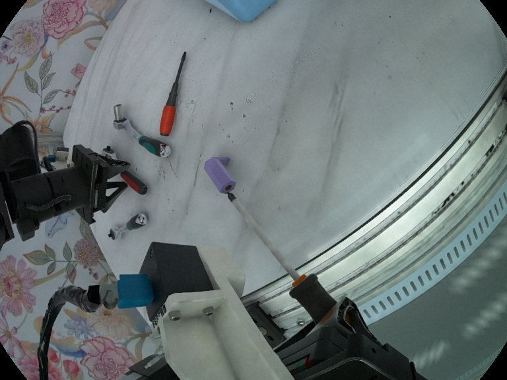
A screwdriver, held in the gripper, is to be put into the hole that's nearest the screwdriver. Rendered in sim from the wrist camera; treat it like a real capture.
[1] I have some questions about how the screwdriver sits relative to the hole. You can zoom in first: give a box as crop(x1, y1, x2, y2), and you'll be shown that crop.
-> crop(180, 140, 280, 240)
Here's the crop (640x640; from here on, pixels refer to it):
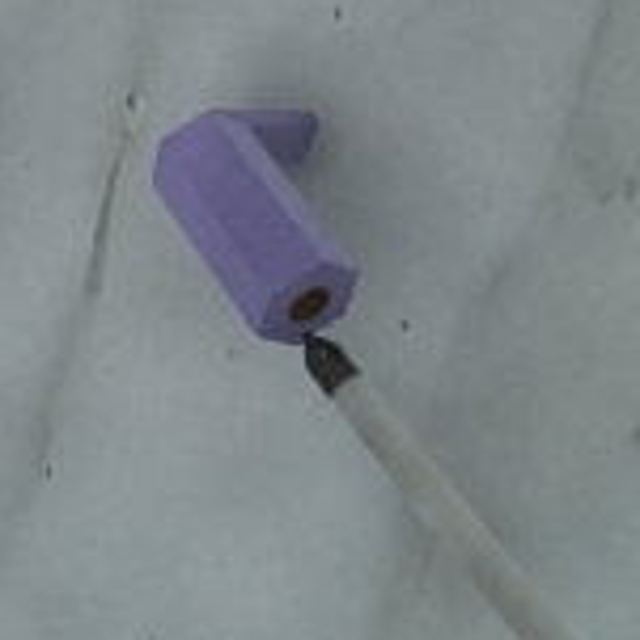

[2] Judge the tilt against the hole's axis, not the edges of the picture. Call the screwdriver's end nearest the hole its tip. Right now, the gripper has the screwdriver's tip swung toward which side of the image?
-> Left
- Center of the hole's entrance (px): (309, 305)
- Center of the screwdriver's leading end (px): (304, 334)
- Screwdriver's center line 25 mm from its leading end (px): (399, 455)
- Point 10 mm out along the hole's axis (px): (344, 352)
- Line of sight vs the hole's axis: 57°
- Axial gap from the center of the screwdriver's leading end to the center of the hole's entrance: 2 mm
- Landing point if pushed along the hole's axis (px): (299, 327)
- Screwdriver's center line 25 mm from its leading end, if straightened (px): (394, 456)
